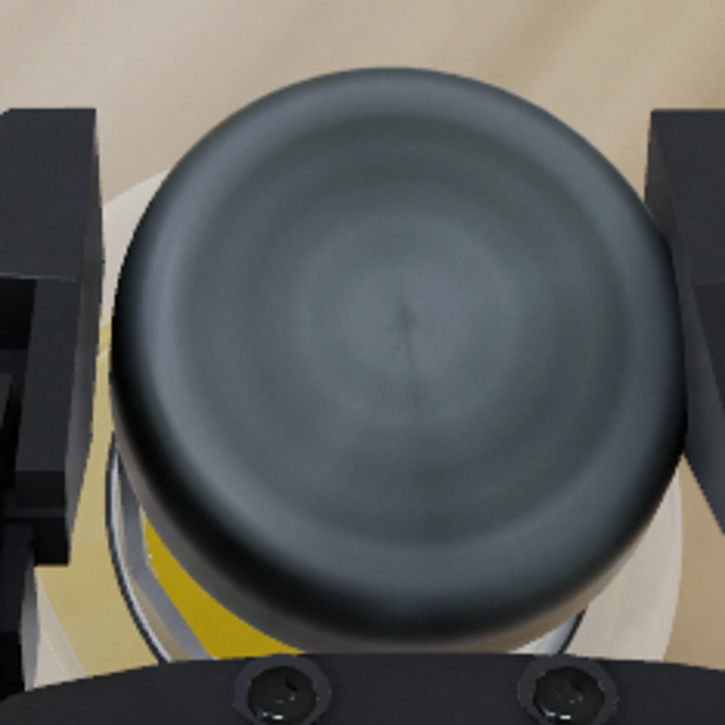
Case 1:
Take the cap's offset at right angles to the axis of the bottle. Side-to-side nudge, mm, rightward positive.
-3 mm

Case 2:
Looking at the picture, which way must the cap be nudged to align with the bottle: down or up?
Down

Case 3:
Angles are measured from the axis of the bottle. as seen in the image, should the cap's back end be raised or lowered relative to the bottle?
it should be lowered.

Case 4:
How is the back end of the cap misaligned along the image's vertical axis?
Tilted up
